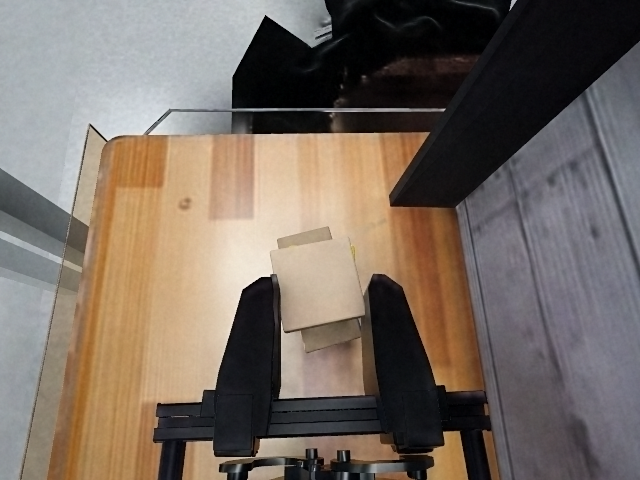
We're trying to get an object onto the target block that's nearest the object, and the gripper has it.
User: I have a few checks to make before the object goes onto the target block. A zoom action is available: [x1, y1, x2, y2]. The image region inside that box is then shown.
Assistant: [190, 220, 370, 400]
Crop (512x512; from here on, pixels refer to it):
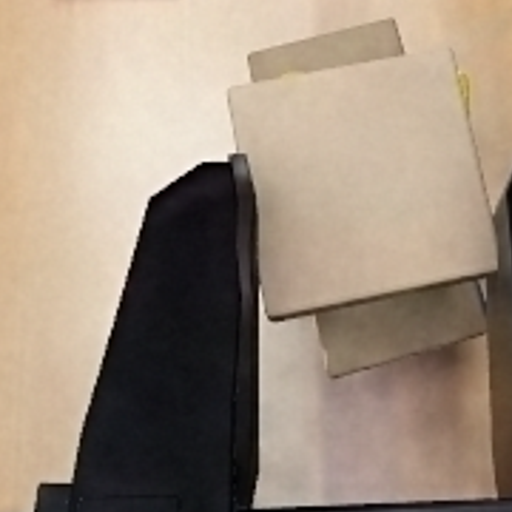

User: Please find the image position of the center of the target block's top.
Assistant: (377, 157)

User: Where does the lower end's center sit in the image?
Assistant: (357, 194)

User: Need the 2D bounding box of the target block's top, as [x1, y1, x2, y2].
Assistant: [278, 69, 478, 251]

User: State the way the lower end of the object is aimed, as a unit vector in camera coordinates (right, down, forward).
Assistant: [-0.07, 0.28, 0.96]

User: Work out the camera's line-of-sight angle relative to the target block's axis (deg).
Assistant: 13

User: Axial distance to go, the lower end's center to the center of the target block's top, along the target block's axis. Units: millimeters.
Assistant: Unclear from nearly end-on: about 11 to 28 mm. A look from the side would help.

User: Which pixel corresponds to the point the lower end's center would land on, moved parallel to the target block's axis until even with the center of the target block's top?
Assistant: (352, 210)

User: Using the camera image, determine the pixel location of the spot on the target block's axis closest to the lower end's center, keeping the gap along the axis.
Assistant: (383, 136)

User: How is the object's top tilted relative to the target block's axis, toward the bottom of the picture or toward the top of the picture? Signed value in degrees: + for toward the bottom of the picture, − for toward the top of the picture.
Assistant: 2

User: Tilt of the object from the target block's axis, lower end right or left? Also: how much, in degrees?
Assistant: 0°

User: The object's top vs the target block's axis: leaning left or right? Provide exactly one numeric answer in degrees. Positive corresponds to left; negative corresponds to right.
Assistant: 0

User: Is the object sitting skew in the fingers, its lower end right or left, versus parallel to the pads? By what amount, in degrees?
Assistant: 0°

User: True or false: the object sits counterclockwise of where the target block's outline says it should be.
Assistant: True.

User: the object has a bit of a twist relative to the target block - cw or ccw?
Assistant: ccw

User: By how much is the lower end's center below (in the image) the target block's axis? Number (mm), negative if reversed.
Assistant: 8.1

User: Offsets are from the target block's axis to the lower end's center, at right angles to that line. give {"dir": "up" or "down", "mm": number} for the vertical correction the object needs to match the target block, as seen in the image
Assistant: {"dir": "up", "mm": 8.1}

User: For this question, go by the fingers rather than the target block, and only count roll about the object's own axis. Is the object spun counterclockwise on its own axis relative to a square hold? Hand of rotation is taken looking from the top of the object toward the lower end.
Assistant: yes

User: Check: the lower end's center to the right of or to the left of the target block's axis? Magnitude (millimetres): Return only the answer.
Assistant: 3.6 mm left
